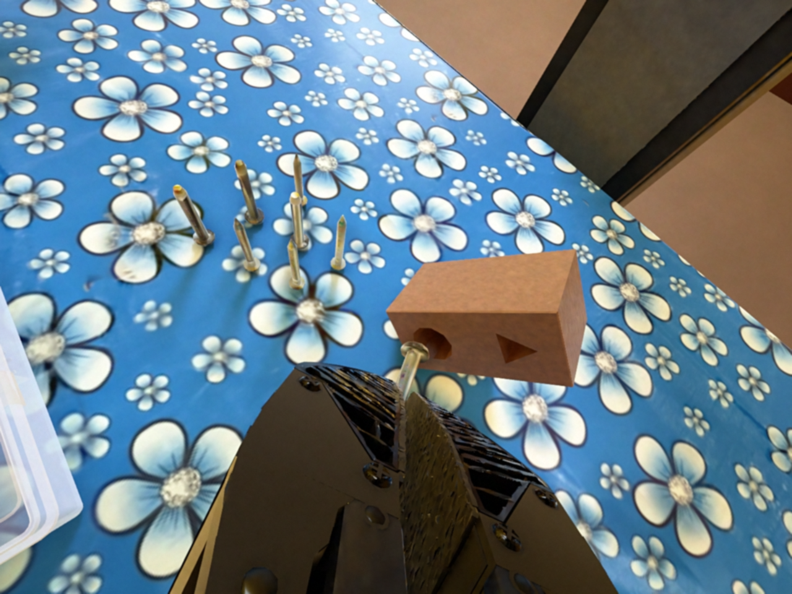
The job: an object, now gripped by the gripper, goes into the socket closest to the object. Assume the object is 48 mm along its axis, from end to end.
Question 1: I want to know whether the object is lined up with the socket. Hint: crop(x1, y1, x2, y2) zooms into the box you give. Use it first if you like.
crop(370, 300, 490, 420)
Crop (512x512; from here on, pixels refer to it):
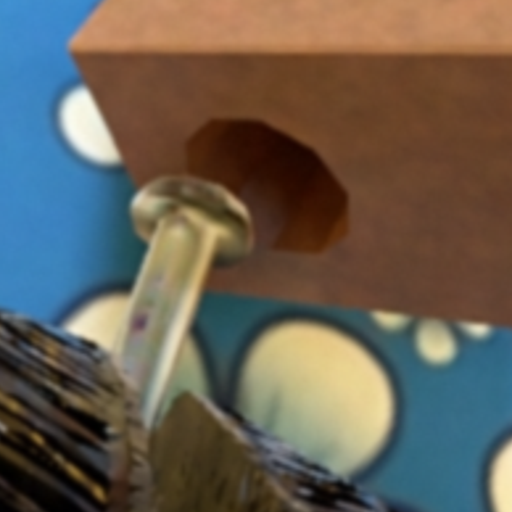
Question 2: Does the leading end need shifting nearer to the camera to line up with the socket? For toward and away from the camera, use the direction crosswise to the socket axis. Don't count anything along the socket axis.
yes
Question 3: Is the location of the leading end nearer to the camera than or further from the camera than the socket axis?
further
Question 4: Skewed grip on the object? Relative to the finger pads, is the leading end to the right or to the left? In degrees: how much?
0°
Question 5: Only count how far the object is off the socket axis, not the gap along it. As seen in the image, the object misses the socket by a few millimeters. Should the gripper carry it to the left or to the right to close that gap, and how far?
To the right, 4.3 mm
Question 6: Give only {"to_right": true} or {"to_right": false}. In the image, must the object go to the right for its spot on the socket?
{"to_right": true}
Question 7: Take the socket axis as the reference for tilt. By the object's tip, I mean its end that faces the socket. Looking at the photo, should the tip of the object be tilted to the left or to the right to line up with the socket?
To the right.
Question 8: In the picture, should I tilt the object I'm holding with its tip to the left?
No
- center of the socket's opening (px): [265, 187]
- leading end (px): [200, 201]
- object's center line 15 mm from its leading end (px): [150, 339]
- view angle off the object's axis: 57°
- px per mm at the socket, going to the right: 11.3
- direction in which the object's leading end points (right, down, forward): [0.32, -0.70, 0.64]
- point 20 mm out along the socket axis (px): [163, 355]
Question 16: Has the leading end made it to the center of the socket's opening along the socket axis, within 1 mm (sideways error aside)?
yes
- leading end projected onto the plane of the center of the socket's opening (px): [204, 195]
